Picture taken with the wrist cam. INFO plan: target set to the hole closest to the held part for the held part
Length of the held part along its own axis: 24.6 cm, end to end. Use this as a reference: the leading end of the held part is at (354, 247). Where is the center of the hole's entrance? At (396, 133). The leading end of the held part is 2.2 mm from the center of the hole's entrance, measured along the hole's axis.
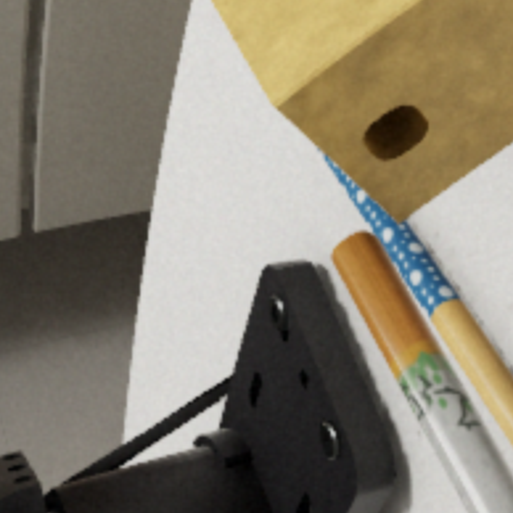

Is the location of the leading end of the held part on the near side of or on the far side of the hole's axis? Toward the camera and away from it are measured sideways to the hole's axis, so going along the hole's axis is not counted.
far side
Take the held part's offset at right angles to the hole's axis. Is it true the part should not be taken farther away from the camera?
Yes
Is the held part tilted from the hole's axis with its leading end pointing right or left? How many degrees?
0 deg
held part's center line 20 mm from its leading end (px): (413, 353)
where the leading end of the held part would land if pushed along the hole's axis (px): (348, 236)
